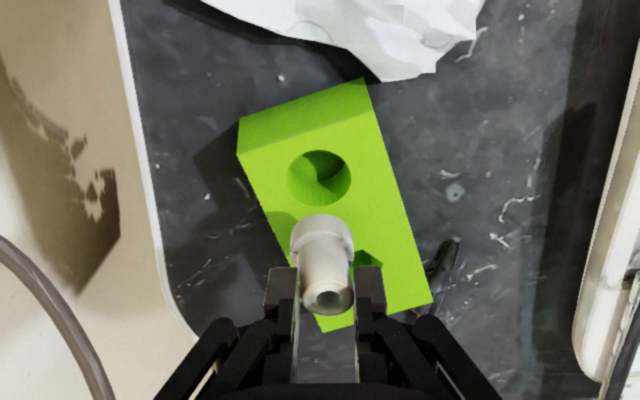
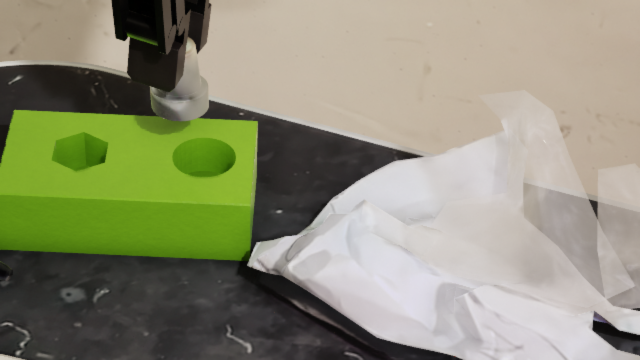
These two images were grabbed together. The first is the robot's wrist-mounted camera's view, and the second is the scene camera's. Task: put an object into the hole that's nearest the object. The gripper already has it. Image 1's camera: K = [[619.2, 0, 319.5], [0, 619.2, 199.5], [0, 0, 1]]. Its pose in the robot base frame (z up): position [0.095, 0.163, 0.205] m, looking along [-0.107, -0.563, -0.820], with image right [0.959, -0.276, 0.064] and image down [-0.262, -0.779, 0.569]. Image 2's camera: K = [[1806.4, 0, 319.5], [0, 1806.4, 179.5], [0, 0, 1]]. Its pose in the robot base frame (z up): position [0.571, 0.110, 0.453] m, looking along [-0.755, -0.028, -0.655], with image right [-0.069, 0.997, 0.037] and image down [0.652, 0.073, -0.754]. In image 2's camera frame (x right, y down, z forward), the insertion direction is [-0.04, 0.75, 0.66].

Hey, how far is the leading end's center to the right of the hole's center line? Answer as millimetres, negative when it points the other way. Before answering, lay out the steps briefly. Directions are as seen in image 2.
Leading end at (180, 105), hole at (204, 157)
Gap along the axis ≈ 20.8 mm
Pushed straight in, it lands at (180, 150)
Its miss has a component of 23.3 px to the left
Scale that way ≈ 2.76 px/mm
Offset = 23.3 / 2.76 = 8.4 mm
Answer: -8.4
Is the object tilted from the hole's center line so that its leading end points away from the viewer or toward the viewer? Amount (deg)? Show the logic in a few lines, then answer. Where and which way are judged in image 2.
Leading end at (180, 105)
10 mm back along its center line: (180, 82)
If it were straight, that would be at (179, 83)
The difference has a component of 1.3 px away from the viewer
At about 1.74 px/mm, that's 1.3 / 1.74 = 0.7 mm
Its rear end leans asin(0.7 / 10) = 4° that way, so its leading end points toward the viewer
Answer: 4° toward
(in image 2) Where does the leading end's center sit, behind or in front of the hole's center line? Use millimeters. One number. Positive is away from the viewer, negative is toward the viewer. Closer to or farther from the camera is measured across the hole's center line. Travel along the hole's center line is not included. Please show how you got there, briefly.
Image 2: leading end at (180, 105), hole at (204, 157)
Image 1: leading end at (321, 238), hole at (318, 179)
Let g be the gap along the axis, d the offset away from image 2's camera, and s the offset to the right in image 2
s ≈ -8.4 mm
In image 2 it looks 18.3 mm out along the axis: 0.76 g + 0.65 d + 0.01 s = 18.3
In image 1 it looks -1.1 mm across the axis (right is positive): -0.95 d - 0.31 s = -1.1
Solving: g = 20.9 mm, d = 3.9 mm
Answer: 3.9
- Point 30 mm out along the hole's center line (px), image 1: (324, 232)
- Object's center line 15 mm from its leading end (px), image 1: (321, 269)
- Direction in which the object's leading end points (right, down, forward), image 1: [0.01, -0.58, 0.81]
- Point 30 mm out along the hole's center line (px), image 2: (203, 92)
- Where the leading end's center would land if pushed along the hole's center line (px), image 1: (317, 201)
